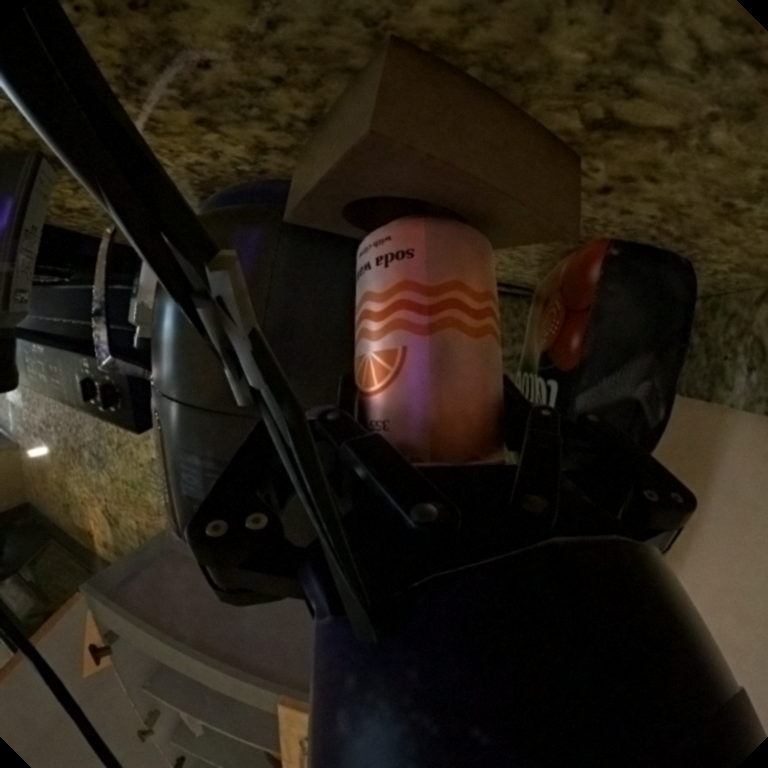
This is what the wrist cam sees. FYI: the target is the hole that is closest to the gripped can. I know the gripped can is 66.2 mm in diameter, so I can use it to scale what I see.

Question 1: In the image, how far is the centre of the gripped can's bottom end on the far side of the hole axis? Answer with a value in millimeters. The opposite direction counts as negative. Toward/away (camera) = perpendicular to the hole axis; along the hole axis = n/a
-1.3

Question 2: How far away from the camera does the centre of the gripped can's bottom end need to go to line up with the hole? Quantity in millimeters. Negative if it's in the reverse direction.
1.3

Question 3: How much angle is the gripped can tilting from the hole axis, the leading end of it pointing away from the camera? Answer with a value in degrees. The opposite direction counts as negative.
13

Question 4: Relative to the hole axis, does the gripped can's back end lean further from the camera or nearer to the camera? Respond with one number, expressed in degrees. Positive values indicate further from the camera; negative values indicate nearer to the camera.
-13

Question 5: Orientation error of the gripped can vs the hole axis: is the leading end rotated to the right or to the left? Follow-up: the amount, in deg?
9° left

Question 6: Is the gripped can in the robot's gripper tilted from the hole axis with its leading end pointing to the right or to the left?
Left

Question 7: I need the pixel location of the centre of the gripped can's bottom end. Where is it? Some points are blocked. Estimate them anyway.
[424, 238]

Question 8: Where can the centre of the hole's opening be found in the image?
[407, 223]

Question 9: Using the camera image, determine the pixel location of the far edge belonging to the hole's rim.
[406, 241]

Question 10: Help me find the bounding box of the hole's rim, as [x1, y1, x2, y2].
[341, 196, 473, 243]

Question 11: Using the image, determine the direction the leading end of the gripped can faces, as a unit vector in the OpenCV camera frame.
[0.00, -0.99, 0.11]

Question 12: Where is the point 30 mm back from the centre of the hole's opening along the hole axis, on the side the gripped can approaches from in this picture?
[398, 279]

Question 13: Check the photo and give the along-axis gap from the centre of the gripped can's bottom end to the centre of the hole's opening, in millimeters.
7.0

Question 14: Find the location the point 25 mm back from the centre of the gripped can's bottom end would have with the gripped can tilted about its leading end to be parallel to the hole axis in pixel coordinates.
[417, 286]

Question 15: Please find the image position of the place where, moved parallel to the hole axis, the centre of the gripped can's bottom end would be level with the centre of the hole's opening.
[426, 225]
